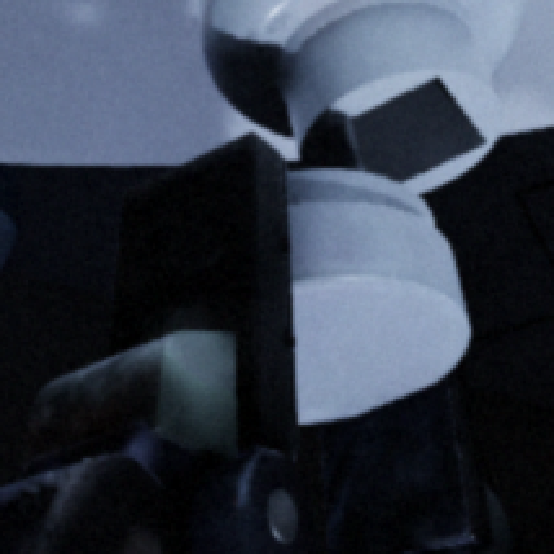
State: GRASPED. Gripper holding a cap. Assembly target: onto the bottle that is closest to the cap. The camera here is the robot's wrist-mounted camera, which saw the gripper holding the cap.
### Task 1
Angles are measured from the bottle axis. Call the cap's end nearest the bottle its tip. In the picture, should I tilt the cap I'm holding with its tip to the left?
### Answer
Yes

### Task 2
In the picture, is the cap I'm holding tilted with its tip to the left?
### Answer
No

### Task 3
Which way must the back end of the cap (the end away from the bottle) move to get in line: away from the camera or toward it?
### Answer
Away from the camera

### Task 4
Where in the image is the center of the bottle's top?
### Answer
[402, 140]

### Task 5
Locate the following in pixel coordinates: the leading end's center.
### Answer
[306, 247]

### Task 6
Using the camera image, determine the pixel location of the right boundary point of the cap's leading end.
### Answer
[434, 222]

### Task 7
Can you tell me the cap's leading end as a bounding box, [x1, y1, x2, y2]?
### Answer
[174, 169, 434, 313]

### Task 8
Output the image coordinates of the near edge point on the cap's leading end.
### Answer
[280, 173]

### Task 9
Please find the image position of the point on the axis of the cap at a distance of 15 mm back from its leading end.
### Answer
[318, 349]

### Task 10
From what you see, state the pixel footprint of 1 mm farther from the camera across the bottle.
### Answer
3.8

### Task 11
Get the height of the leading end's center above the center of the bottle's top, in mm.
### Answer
15 mm

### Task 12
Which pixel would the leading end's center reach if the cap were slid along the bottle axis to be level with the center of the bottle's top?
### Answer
[288, 161]

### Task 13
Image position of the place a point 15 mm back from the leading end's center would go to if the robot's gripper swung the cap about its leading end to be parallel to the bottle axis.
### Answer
[327, 348]

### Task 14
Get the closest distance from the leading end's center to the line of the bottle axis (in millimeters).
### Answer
18 mm
